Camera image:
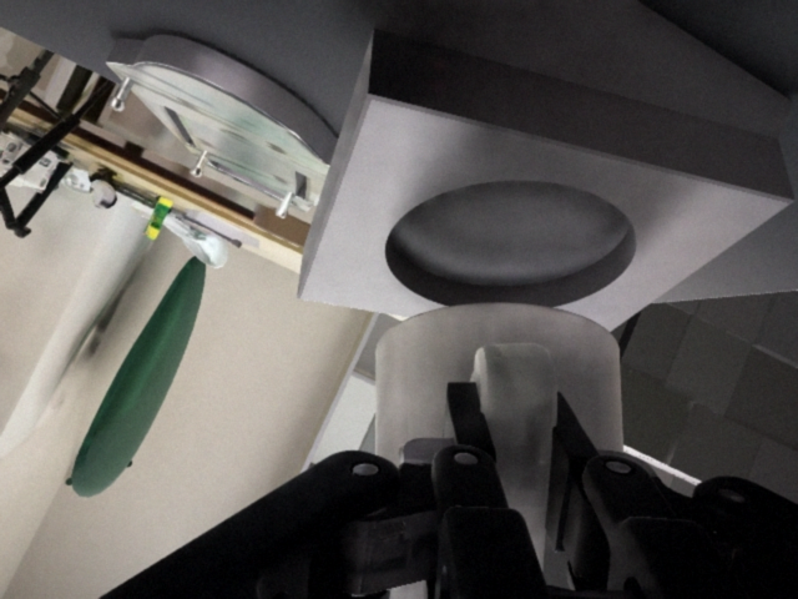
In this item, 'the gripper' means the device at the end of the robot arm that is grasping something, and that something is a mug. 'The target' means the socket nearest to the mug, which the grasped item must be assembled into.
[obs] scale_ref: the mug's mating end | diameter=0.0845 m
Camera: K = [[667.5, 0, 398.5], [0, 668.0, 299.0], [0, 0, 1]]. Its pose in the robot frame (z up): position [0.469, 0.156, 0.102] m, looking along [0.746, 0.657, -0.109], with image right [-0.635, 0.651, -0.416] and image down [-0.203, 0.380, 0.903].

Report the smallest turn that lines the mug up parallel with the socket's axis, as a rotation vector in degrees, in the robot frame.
[0, 0, 0]

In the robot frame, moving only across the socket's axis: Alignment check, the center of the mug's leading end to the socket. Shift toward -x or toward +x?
-x

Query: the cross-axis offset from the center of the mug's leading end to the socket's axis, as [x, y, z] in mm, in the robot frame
[-10.0, -8.2, -5.7]

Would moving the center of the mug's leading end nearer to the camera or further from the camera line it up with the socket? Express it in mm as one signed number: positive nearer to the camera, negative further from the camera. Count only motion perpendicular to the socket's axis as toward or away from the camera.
+13.1

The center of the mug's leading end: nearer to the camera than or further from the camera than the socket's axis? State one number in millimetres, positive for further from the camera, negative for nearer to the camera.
+13.1

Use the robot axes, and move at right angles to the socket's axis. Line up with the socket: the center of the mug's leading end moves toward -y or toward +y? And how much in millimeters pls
8.2 mm -y

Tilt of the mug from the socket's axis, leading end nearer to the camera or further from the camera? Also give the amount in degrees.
1 degree nearer
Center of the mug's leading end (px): (494, 354)
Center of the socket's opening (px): (507, 257)
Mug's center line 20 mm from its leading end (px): (495, 409)
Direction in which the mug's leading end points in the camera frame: [0.05, -0.89, 0.45]
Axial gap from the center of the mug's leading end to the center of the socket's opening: 32.1 mm
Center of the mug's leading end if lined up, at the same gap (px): (509, 339)
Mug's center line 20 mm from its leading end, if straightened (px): (495, 409)
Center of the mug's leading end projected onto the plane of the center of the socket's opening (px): (492, 276)
